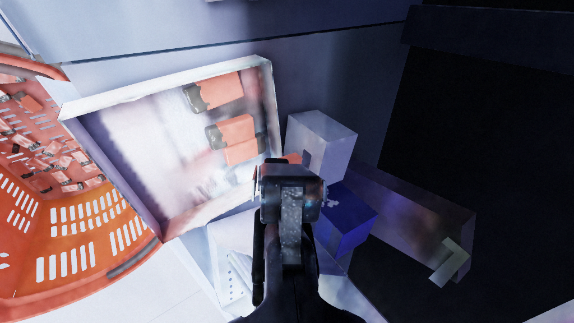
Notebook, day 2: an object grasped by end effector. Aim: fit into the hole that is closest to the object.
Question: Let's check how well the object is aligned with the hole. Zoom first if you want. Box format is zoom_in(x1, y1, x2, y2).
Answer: zoom_in(260, 100, 360, 200)
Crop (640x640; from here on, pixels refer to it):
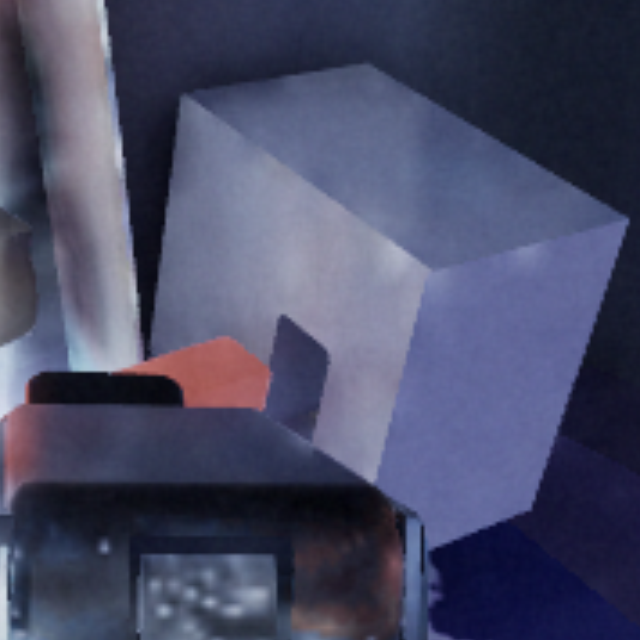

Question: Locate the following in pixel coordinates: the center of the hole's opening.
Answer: [292, 392]

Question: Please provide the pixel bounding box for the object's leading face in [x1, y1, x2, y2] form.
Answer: [213, 336, 274, 472]

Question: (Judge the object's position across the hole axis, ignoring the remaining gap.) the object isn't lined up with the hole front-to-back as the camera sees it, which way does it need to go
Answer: back, away from the camera

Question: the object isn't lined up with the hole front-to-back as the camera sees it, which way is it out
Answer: forward, toward the camera

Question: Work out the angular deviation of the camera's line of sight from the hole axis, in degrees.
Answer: 55.2

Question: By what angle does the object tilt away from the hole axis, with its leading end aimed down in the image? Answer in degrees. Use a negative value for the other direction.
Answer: -2.6

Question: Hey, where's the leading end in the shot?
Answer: [242, 406]

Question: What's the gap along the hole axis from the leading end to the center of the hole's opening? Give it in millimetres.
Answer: 12.4 mm

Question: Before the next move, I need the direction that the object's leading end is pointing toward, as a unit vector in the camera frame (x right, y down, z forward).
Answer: [0.79, -0.27, 0.54]

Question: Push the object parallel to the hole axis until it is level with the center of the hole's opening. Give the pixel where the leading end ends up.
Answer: [304, 388]

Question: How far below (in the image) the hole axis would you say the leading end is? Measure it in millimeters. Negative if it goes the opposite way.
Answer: -0.2

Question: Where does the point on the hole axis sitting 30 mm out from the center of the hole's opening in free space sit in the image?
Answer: [137, 439]

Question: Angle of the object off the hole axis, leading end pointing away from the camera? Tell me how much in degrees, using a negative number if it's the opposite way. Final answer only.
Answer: 2.8

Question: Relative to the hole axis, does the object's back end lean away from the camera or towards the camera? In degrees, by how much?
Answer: 2.8 degrees towards
